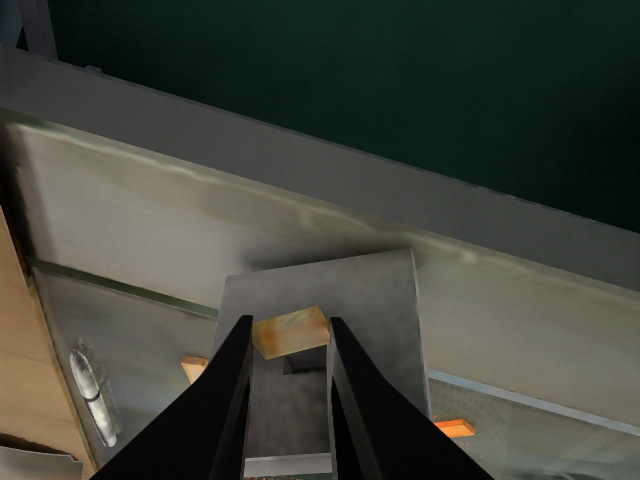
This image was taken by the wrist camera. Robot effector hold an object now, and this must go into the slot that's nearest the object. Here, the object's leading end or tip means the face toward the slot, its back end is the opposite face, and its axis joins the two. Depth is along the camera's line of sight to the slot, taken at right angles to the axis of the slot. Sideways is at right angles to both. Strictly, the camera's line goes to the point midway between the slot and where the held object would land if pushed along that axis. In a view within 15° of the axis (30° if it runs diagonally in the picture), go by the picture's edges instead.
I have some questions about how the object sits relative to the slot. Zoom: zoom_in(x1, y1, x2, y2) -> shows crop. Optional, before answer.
zoom_in(190, 260, 380, 450)
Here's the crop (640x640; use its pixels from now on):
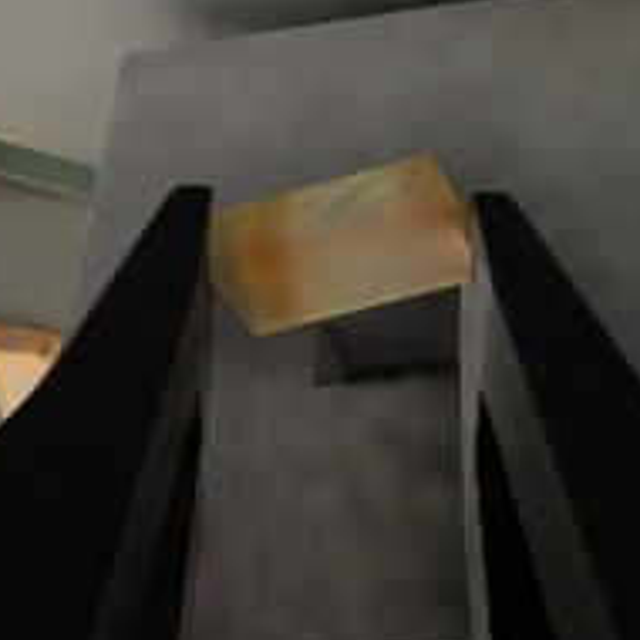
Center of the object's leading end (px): (368, 288)
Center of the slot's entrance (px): (439, 343)
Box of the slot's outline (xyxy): [312, 297, 567, 388]
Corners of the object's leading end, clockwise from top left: (255, 299), (483, 240), (486, 276), (255, 335)
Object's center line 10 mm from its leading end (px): (320, 220)
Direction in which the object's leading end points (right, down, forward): [0.33, 0.64, 0.69]
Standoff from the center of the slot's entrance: 12.0 mm
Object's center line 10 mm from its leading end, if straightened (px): (328, 216)
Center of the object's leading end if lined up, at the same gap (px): (398, 264)
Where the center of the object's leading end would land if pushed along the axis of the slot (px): (412, 365)
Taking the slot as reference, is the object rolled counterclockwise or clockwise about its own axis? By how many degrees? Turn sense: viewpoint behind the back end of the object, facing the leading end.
Counterclockwise, 6°
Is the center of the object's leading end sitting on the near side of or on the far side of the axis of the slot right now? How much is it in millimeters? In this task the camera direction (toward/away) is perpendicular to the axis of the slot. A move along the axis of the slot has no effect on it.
Near side, 0.6 mm
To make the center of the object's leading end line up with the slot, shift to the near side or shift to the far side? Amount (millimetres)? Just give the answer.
Far side, 0.6 mm
